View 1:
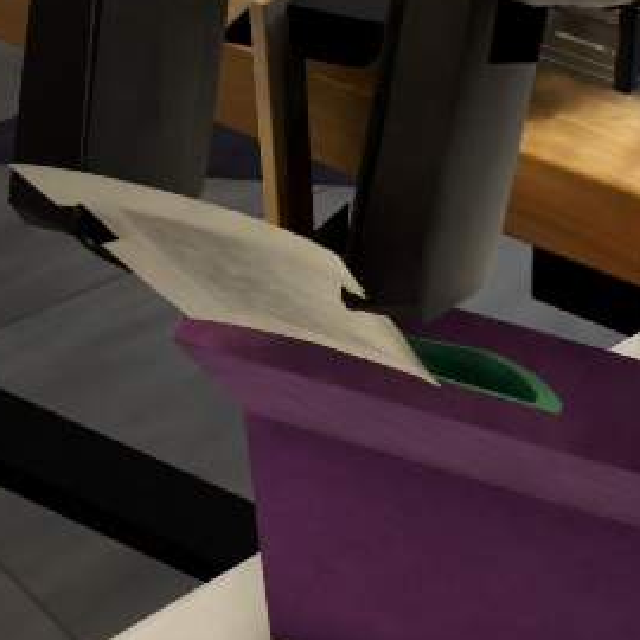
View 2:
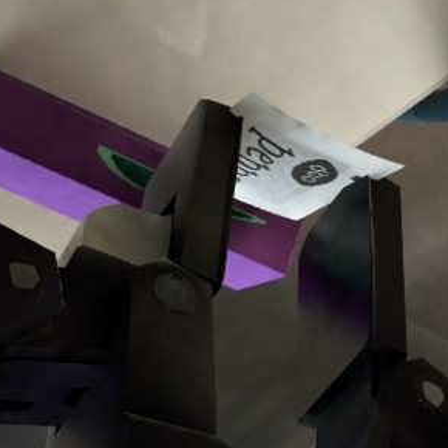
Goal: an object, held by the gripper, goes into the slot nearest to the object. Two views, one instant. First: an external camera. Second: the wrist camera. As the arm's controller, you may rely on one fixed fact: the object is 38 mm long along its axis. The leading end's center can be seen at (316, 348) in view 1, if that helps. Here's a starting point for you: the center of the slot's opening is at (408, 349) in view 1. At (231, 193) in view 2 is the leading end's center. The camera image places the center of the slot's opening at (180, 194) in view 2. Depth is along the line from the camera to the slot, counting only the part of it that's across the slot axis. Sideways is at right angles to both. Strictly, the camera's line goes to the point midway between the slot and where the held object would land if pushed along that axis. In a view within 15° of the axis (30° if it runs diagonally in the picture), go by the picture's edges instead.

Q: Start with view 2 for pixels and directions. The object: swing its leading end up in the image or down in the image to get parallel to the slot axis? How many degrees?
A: up, 2.3 degrees
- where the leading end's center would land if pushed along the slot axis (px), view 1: (323, 357)
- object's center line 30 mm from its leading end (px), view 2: (306, 147)
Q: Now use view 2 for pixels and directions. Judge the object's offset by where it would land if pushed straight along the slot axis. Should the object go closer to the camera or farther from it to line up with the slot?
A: Closer
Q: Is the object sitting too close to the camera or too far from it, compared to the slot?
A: Too far
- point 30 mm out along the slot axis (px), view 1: (333, 221)
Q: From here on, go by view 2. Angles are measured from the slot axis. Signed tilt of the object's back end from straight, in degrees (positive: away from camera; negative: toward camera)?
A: +2.6°
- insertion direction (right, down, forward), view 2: [-0.41, 0.23, 0.88]
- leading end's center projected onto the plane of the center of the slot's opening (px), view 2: (225, 196)
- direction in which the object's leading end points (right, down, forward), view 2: [-0.42, 0.29, 0.86]
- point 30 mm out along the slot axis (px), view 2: (245, 159)
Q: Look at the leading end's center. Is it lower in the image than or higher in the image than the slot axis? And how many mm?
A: lower, 4.0 mm
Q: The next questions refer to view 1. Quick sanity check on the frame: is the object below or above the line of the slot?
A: Below
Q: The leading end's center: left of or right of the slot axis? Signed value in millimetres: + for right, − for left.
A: -8.5
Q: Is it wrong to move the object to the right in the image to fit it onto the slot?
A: No
